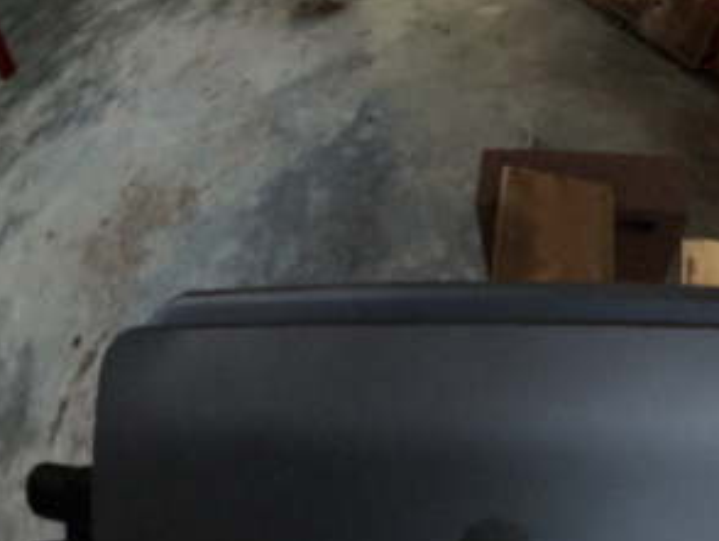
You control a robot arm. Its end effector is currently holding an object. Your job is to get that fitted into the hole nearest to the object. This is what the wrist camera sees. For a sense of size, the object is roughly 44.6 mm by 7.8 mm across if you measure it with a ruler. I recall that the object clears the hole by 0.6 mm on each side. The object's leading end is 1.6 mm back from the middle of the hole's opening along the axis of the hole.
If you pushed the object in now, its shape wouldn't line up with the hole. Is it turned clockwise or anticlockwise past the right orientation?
It's turned clockwise past it.
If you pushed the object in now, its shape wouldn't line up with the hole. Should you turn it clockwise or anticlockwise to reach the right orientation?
Turn it anticlockwise.
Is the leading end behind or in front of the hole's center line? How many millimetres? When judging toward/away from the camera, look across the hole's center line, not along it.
In front, 31.7 mm
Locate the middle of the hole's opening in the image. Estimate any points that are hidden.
[603, 224]
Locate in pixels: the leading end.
[558, 180]
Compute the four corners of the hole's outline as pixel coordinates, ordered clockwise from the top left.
[550, 216], [656, 221], [652, 233], [550, 228]
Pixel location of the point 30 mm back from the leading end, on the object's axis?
[556, 244]
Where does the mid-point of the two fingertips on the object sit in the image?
[551, 500]
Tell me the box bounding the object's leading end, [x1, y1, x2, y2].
[500, 165, 616, 194]
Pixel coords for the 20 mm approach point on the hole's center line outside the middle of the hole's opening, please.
[603, 262]
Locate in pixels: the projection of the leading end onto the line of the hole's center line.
[603, 227]
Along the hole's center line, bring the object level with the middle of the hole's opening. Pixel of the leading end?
[558, 177]
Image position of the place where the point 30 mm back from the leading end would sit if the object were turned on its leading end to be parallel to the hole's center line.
[556, 242]
